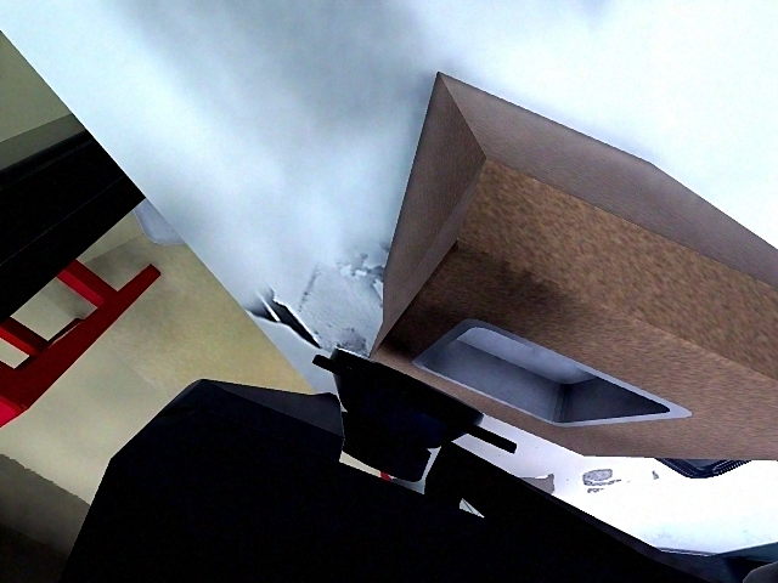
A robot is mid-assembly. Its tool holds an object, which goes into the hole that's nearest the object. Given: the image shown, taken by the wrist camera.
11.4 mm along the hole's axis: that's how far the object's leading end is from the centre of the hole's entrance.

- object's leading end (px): [408, 377]
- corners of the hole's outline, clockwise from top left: [419, 365], [476, 324], [678, 411], [556, 423]
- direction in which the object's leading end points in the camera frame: [0.40, -0.89, 0.20]
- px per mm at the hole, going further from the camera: 1.0
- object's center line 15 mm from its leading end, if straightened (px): [390, 427]
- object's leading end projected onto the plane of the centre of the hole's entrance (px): [421, 342]
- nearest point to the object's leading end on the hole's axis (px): [515, 420]
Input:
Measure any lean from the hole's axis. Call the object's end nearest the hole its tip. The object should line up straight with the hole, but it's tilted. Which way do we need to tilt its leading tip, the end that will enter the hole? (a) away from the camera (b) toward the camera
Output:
a
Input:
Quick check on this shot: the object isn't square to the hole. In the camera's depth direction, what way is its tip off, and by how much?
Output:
Toward the camera, 10°
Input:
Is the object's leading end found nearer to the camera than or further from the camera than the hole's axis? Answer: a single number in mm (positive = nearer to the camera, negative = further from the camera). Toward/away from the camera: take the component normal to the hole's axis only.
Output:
7.3
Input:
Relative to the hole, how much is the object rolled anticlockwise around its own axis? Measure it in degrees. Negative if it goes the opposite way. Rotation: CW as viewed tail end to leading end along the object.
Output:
-1
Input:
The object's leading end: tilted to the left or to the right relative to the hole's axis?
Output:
right
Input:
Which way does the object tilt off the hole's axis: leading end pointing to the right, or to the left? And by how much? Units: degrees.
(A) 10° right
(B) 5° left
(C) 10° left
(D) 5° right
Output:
D
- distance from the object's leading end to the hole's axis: 33.5 mm
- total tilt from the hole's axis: 11°
